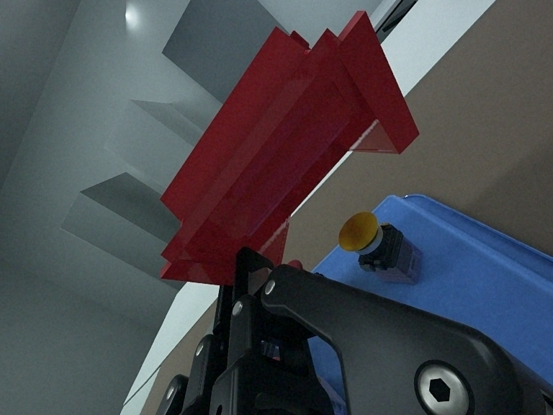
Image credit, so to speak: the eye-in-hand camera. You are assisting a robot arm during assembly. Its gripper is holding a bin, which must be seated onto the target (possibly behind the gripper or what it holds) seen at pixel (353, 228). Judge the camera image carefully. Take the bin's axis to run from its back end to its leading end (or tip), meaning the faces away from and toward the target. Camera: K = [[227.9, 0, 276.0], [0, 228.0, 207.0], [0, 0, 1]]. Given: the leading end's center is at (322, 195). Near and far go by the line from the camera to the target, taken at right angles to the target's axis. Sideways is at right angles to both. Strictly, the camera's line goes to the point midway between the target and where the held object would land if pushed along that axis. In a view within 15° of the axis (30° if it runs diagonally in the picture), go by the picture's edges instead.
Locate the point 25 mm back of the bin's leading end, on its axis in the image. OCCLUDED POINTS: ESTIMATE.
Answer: (299, 175)
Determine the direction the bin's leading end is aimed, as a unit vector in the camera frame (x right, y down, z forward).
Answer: [0.77, 0.64, 0.07]
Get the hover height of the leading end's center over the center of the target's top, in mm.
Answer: 42.2
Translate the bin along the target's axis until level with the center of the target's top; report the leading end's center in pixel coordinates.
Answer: (357, 224)
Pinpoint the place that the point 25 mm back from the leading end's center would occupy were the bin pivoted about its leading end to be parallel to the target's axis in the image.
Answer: (299, 176)
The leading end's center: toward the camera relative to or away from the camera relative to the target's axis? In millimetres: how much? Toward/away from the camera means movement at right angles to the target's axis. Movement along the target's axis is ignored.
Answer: 0.1 mm toward
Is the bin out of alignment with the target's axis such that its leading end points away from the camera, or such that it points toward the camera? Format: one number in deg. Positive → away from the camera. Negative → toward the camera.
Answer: -12
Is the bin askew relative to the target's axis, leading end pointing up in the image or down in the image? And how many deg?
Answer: 1° down
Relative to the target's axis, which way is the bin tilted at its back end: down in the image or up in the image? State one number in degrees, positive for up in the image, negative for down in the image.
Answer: +1
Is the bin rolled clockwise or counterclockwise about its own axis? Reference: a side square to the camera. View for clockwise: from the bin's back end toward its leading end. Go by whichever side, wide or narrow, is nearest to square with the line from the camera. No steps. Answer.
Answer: clockwise
